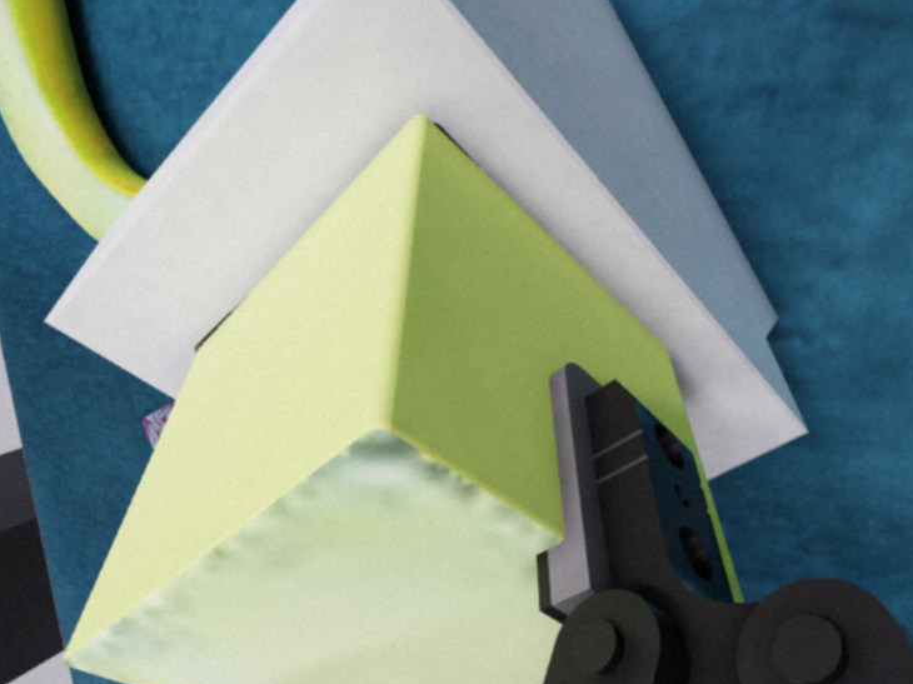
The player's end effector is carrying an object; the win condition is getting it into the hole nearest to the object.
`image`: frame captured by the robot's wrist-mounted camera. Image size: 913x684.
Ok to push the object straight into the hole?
Not yet. Twist the object 2.6 degrees clockwise, as seen from its tail end. Move the object 3.4 mm away from the camera. Then push it straight in.
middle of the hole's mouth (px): [432, 358]
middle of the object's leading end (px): [432, 347]
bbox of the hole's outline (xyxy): [189, 117, 669, 505]
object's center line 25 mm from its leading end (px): [427, 434]
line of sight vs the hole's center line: 40.6 degrees
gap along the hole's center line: 0.5 mm
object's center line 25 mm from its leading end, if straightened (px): [426, 434]
